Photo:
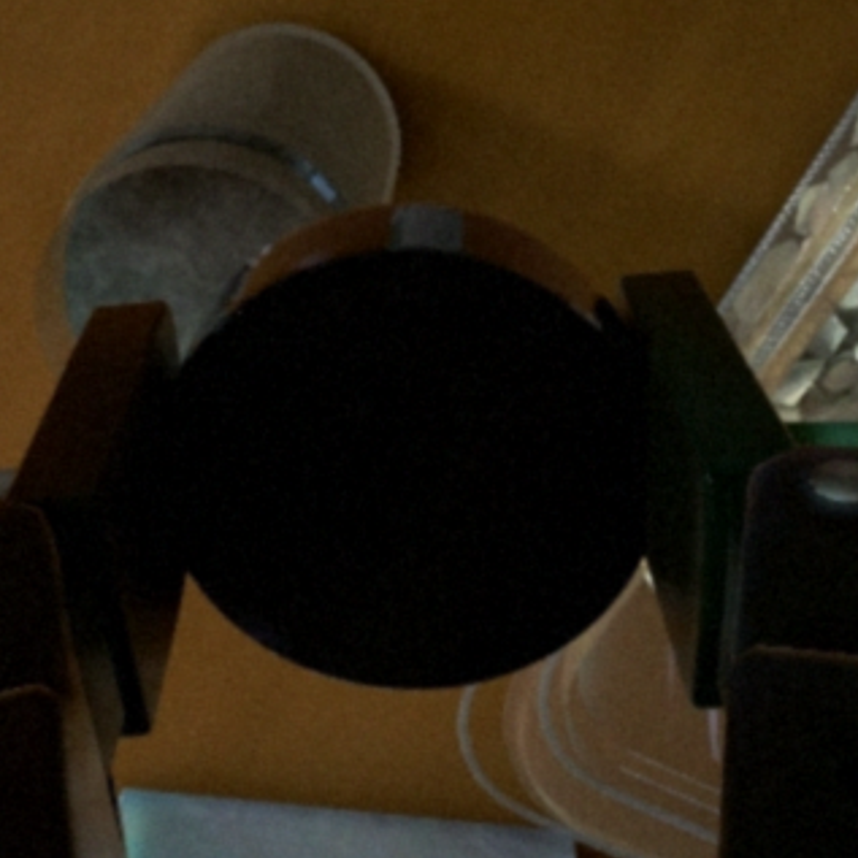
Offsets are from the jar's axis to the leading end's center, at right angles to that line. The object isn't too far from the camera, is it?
No, it isn't.
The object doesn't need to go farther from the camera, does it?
Yes, it does.
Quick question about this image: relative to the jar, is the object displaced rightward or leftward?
It's displaced rightward.
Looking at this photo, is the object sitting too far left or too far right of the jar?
It's sitting too far right.
